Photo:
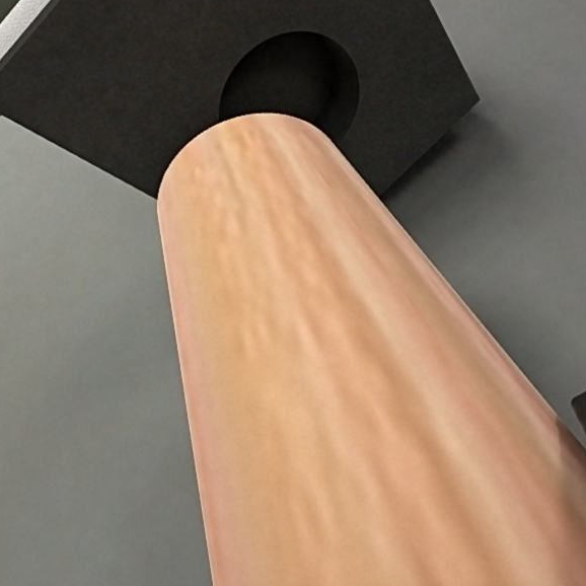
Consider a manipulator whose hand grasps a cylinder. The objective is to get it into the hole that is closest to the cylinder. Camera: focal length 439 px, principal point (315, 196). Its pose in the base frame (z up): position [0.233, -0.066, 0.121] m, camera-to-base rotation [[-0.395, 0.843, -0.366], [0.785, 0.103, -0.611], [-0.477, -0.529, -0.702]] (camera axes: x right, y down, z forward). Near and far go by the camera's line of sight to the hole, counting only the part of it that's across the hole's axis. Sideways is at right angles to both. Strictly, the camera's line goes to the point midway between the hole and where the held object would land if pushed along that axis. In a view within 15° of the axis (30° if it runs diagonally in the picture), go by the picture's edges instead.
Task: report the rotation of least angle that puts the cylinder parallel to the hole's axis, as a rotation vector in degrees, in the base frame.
[-3, 2, 3]
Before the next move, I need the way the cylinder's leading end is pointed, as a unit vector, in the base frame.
[-0.60, -0.79, -0.06]
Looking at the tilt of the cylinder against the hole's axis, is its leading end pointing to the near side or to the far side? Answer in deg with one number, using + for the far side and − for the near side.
+3
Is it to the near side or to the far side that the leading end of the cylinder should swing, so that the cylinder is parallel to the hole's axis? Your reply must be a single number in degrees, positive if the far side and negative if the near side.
-3
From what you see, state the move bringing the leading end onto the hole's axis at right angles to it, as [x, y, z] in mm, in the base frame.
[-17.4, 12.0, -8.6]
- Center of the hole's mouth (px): (293, 108)
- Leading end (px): (256, 199)
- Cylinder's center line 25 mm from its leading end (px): (290, 274)
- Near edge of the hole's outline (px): (253, 47)
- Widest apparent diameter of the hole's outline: 153 px
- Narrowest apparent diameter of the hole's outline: 128 px
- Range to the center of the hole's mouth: 13.1 cm
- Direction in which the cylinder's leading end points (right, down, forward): [-0.36, -0.56, 0.75]
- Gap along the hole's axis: 31.4 mm
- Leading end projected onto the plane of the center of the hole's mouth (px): (220, 136)
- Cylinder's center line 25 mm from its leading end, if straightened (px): (300, 274)
